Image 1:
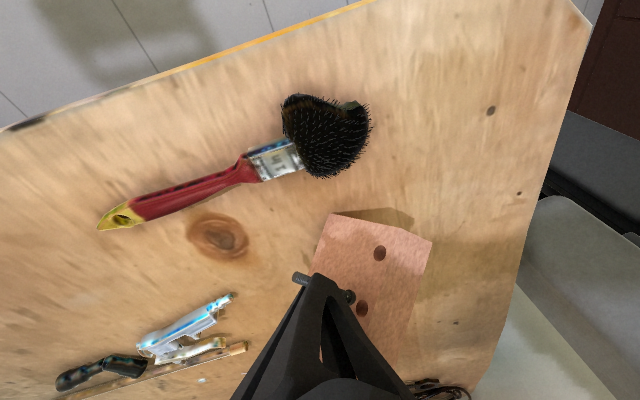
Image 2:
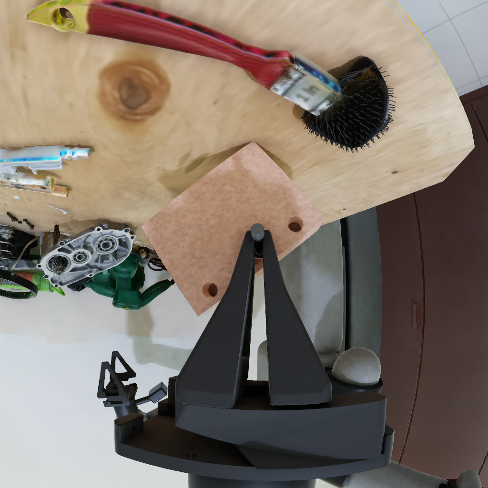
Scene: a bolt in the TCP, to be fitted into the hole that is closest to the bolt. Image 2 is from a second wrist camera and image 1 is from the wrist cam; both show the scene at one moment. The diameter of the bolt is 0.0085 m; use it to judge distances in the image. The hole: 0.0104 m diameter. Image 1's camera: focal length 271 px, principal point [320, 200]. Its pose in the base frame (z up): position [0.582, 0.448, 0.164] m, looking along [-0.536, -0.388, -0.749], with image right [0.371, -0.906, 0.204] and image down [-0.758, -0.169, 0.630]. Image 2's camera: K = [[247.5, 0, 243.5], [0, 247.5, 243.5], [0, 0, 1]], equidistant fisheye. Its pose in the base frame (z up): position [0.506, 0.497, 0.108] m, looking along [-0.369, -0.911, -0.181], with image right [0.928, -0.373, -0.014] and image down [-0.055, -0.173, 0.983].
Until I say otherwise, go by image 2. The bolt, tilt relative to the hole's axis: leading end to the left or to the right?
Left
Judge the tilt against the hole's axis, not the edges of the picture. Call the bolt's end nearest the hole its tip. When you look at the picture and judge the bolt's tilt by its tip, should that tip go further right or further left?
The tip should go further right.
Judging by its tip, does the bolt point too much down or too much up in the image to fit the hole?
down
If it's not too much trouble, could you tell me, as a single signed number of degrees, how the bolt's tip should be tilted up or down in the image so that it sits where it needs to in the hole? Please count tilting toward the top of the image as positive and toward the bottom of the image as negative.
+6°
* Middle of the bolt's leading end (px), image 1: [352, 298]
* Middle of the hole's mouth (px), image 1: [361, 308]
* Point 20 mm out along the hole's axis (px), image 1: [337, 303]
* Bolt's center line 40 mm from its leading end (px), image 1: [296, 277]
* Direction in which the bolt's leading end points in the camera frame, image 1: [0.78, 0.44, 0.45]
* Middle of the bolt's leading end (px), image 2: [259, 252]
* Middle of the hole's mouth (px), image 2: [252, 257]
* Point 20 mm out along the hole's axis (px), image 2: [249, 252]
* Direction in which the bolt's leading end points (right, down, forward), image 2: [0.09, 0.28, 0.96]
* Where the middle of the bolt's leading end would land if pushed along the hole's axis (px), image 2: [261, 255]
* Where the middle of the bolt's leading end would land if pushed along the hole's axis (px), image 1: [367, 302]
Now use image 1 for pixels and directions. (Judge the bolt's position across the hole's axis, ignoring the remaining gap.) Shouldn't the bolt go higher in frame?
No
